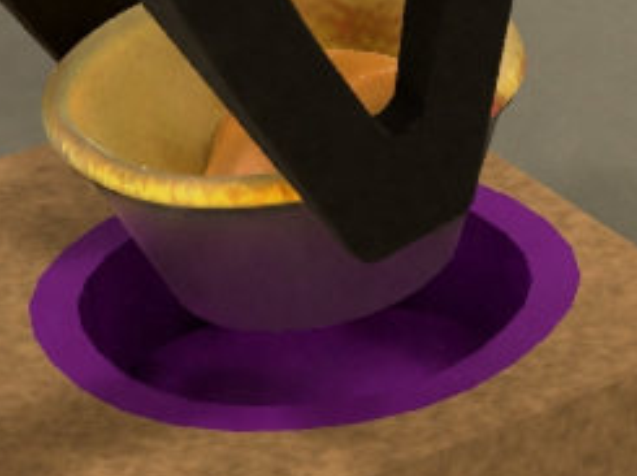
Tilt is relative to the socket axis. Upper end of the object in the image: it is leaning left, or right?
left
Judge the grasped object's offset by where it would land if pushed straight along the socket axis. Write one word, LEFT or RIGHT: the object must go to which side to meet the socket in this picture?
LEFT
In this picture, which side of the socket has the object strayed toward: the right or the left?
It has strayed toward the right.
